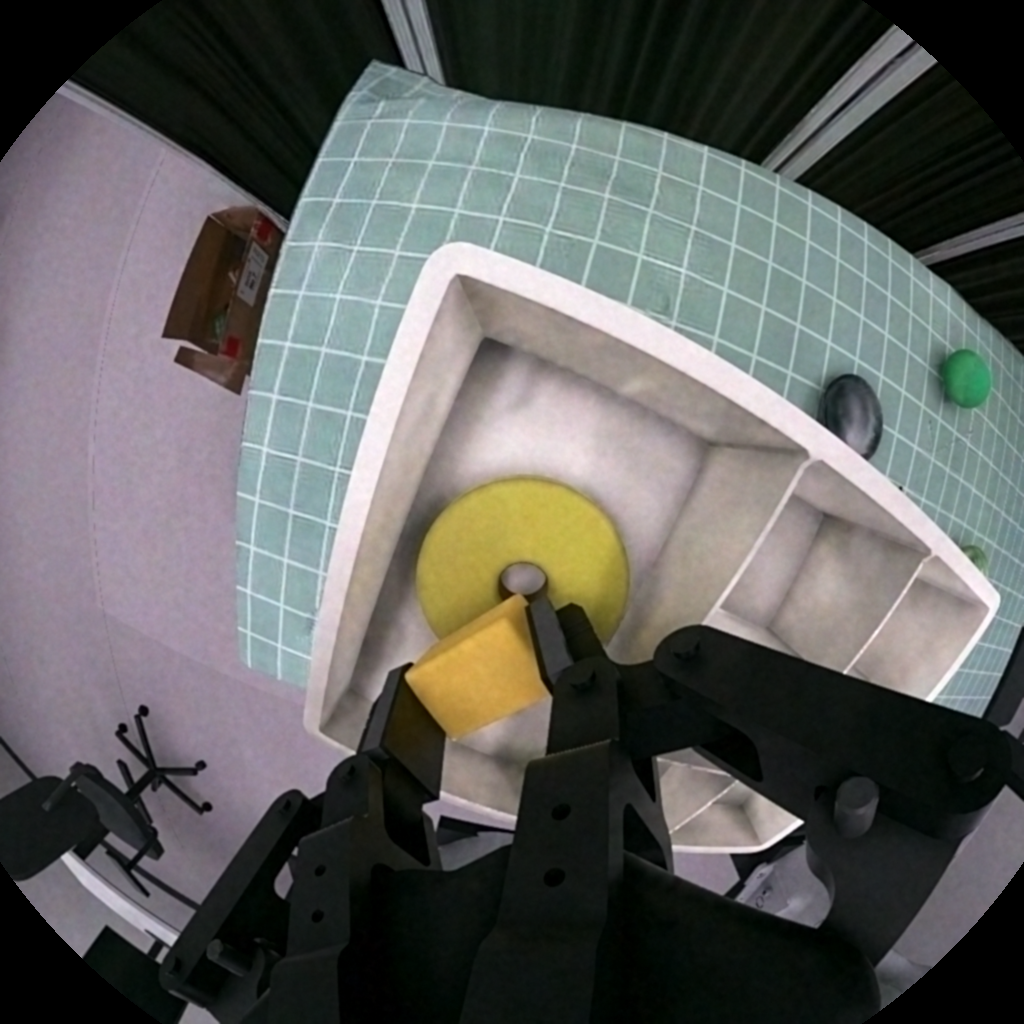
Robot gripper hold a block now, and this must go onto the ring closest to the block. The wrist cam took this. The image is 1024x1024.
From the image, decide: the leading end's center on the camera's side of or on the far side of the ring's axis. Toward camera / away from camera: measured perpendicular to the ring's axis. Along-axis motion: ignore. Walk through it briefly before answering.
Leading end at (495,651), ring at (522,589)
Gap along the axis ≈ 3.8 mm
Pushed straight on, it lands at (496,645)
Its miss has a component of 58.1 px away from the camera
Scale that way ≈ 2.96 px/mm
Offset = 58.1 / 2.96 = 19.6 mm
Final answer: far side
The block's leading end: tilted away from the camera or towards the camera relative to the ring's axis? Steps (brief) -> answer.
Leading end at (495,651)
20 mm back along its center line: (478,682)
If it were straight, that would be at (490,687)
The difference has a component of 3.5 px towards the camera
At about 3.08 px/mm, that's 3.5 / 3.08 = 1.1 mm
Its rear end leans asin(1.1 / 20) = 3° that way, so its leading end points away from the camera
Final answer: away
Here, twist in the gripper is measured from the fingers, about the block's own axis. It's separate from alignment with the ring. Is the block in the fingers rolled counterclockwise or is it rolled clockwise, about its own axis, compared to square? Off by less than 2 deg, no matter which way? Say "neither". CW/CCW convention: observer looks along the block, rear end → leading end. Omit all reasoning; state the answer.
counterclockwise
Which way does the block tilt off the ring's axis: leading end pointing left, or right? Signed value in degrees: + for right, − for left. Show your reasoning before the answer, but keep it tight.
Leading end at (495,651)
20 mm back along its center line: (478,682)
If it were straight, that would be at (490,687)
The difference has a component of 12.5 px left
At about 3.83 px/mm, that's 12.5 / 3.83 = 3.3 mm
Its rear end leans asin(3.3 / 20) = 9° that way, so its leading end points right
Final answer: 9
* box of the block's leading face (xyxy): [429, 590, 566, 703]
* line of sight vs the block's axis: 28 deg
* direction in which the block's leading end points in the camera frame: [0.19, -0.11, 0.98]
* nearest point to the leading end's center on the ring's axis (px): (522,594)
